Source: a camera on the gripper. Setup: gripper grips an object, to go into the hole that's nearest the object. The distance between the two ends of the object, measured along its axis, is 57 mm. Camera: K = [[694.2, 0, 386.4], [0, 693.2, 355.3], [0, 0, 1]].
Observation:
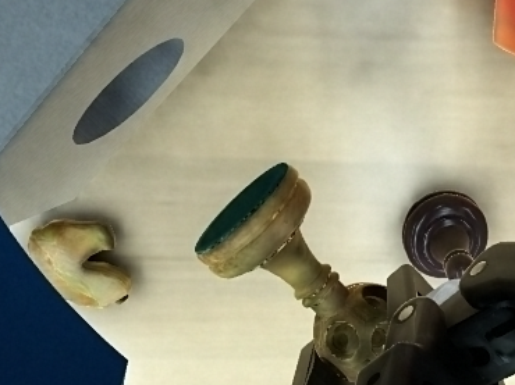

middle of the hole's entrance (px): (130, 92)
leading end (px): (238, 206)
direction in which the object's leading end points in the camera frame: [-0.63, -0.65, -0.43]
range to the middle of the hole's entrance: 17.7 cm
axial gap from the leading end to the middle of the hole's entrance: 34.0 mm
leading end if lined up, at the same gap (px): (239, 206)
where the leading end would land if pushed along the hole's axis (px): (128, 90)

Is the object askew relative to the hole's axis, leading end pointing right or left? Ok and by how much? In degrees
0°

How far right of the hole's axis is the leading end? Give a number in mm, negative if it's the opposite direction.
0.0

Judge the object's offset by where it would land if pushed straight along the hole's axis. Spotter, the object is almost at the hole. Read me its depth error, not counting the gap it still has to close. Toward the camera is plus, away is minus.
+2.9 mm

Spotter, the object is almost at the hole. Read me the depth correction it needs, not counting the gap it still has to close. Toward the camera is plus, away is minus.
-2.9 mm

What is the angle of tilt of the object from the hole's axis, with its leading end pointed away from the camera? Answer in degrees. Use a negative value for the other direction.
-11

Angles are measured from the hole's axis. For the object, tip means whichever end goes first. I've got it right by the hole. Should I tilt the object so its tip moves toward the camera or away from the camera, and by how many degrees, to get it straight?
Tip away from the camera, 11°
